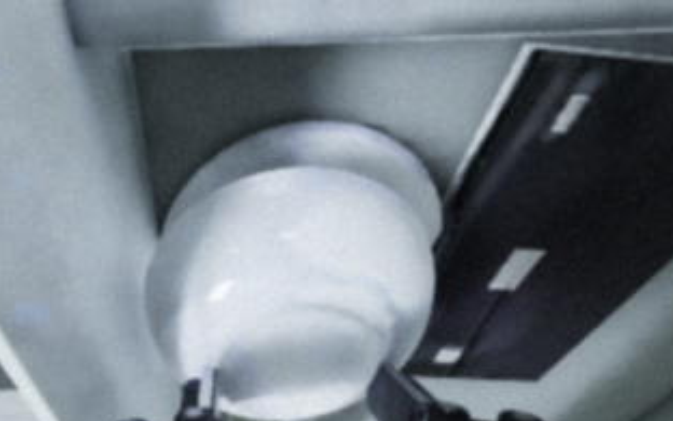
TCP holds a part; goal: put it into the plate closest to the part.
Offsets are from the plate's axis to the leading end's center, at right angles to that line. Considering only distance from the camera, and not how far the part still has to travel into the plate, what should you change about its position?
Move it farther from the camera
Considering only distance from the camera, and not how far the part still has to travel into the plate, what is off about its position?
It is too close to the camera
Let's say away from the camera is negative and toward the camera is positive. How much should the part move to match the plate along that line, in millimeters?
-19.9 mm
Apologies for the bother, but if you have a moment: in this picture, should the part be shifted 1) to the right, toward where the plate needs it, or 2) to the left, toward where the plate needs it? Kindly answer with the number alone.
1
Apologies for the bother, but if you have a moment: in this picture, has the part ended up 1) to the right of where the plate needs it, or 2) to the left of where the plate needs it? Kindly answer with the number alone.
2
